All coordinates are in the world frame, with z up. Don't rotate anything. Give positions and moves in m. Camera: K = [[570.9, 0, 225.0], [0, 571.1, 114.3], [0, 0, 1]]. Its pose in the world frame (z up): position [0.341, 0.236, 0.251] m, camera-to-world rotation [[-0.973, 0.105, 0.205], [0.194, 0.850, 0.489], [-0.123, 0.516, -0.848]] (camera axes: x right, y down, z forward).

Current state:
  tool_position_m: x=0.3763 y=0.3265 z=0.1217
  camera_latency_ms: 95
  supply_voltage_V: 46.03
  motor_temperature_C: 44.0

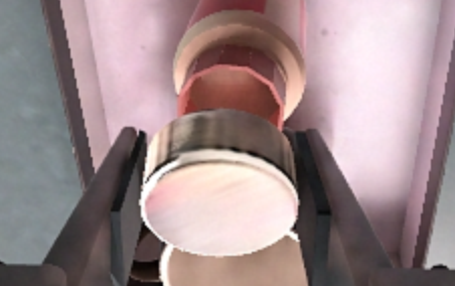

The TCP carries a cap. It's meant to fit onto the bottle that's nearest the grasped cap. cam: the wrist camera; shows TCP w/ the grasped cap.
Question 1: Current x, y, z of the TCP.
x=0.3763 y=0.3265 z=0.1217
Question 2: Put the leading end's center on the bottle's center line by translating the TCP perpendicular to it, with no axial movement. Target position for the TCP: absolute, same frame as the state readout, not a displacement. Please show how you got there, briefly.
Now at x=0.3763 y=0.3265 z=0.1217
Move by x=0.0004 y=0.0004 z=0.0000
x: 0.3763 + 0.0004 = 0.3767
y: 0.3265 + 0.0004 = 0.3269
z: 0.1217 + 0.0000 = 0.1217
Final answer: x=0.3767 y=0.3269 z=0.1217
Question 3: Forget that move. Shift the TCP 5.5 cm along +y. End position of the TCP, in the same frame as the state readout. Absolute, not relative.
x=0.3763 y=0.3815 z=0.1217
